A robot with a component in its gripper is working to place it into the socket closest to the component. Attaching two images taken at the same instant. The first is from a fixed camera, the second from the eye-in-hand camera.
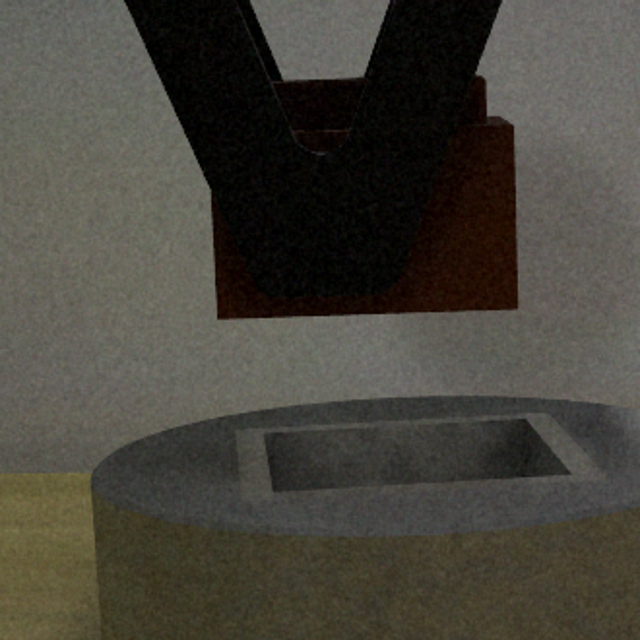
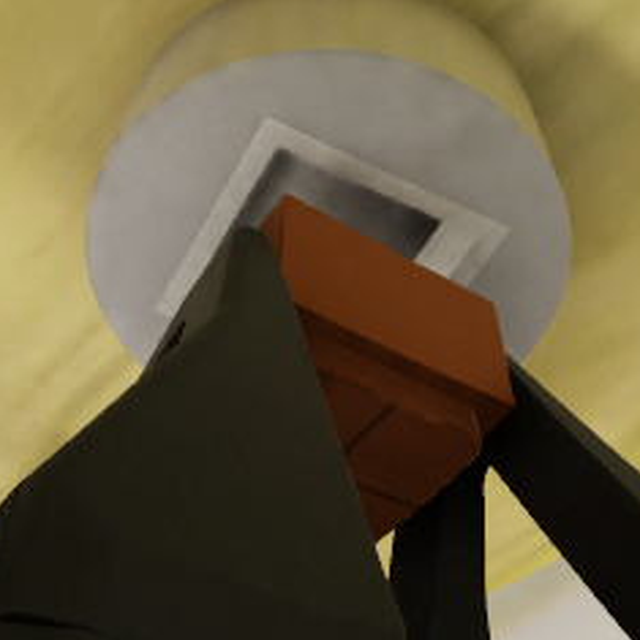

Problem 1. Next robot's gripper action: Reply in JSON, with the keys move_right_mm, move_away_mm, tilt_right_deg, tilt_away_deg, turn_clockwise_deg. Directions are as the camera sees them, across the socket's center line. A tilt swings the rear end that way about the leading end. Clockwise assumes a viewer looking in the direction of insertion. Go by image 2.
{"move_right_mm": 0.2, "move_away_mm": 4.4, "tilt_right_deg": -1, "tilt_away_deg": -1, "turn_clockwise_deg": -6}
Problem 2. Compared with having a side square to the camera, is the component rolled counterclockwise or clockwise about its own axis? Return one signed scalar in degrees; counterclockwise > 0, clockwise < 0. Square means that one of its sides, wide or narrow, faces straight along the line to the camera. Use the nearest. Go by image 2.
-33.1
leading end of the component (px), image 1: (370, 296)
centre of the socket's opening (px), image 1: (408, 452)
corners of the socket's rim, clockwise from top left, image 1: (263, 433), (525, 418), (572, 474), (272, 492)
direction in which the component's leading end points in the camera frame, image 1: [0.03, 0.98, 0.20]
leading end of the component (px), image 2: (324, 332)
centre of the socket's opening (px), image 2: (327, 274)
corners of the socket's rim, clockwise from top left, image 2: (277, 145), (479, 236), (369, 381), (182, 305)
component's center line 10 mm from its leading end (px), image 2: (323, 384)
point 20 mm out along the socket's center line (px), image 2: (325, 363)
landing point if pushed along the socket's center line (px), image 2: (326, 250)
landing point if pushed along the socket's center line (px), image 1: (377, 458)
